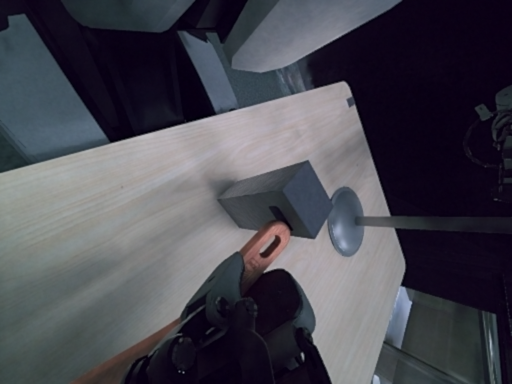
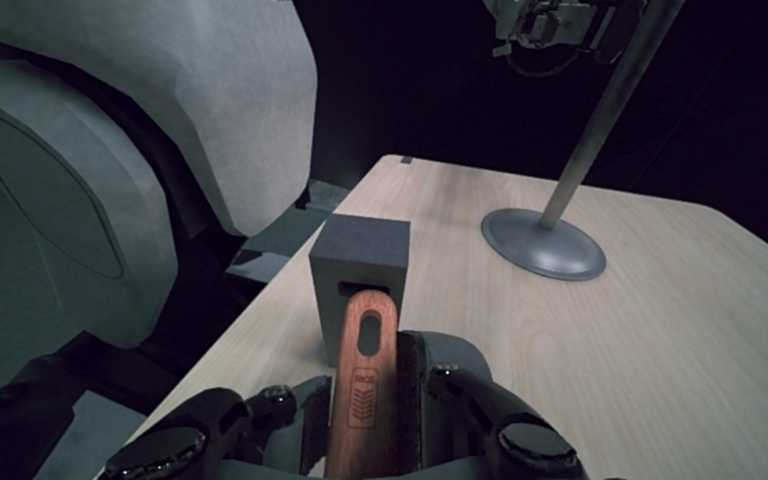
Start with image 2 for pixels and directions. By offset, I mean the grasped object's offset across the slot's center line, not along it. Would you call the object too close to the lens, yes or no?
Yes

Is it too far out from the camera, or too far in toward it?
Too far in toward the camera, 3.5 mm.

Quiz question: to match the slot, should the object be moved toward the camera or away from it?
Away from it

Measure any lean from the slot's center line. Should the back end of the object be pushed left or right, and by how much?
Left, 7°

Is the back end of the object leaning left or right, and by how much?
Right, 7°

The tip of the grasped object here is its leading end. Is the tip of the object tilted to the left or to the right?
The tip is tilted to the left.

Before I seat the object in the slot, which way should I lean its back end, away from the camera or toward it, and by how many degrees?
Toward the camera, by 17 degrees.

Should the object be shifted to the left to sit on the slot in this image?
Yes
